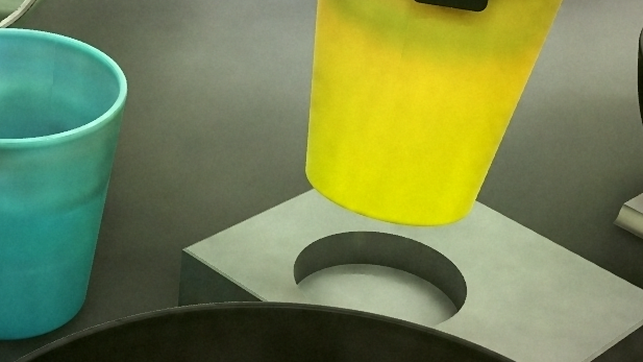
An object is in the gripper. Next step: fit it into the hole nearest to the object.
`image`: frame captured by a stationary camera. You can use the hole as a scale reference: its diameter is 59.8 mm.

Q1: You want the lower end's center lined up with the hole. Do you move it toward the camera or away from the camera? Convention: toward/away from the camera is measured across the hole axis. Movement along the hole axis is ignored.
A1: away

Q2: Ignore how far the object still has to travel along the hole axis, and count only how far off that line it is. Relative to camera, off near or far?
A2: Near

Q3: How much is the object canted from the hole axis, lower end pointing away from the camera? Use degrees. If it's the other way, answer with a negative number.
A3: -9

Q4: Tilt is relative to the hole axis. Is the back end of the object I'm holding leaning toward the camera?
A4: No.

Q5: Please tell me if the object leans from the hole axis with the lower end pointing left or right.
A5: left

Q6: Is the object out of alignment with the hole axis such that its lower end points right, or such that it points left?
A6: left

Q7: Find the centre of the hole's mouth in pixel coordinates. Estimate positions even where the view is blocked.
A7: (380, 278)

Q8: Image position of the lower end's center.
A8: (387, 191)

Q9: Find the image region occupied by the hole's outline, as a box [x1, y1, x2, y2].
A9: [293, 231, 466, 330]

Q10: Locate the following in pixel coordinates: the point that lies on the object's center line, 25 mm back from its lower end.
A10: (404, 120)

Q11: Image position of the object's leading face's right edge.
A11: (470, 209)

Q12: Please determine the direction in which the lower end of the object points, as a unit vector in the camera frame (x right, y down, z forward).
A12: [-0.20, 0.91, 0.37]

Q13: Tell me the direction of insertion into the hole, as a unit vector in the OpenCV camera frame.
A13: [-0.10, 0.86, 0.50]

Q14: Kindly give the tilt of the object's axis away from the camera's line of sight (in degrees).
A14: 68°

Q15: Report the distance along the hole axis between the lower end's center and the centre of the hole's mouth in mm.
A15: 35.9 mm

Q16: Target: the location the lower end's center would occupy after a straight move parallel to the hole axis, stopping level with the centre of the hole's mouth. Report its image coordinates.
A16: (374, 281)
